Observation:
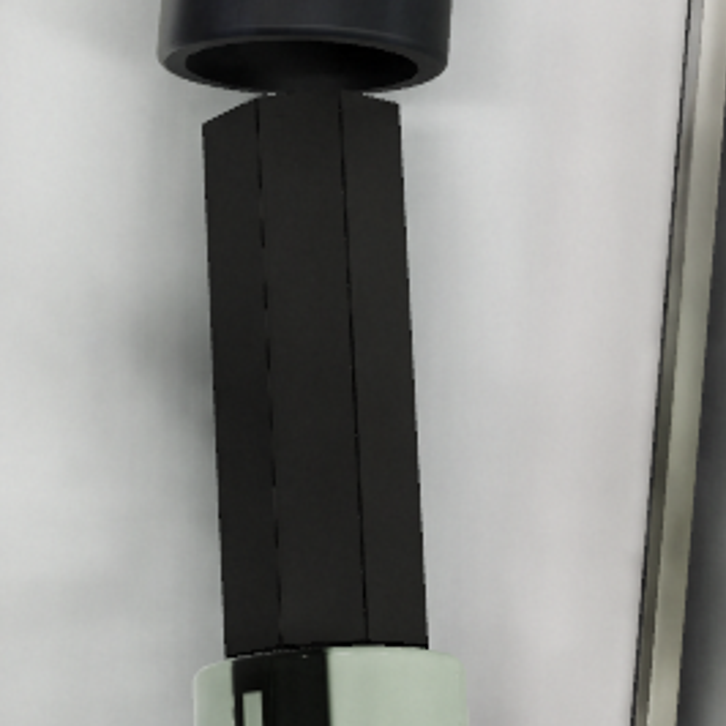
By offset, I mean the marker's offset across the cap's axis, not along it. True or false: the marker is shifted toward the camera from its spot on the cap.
False
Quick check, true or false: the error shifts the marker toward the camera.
False
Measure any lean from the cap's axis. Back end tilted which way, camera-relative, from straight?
Toward the camera.
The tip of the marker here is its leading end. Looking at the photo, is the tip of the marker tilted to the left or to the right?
To the left.
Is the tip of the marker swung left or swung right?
It's swung left.
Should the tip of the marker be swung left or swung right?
It should be swung right.
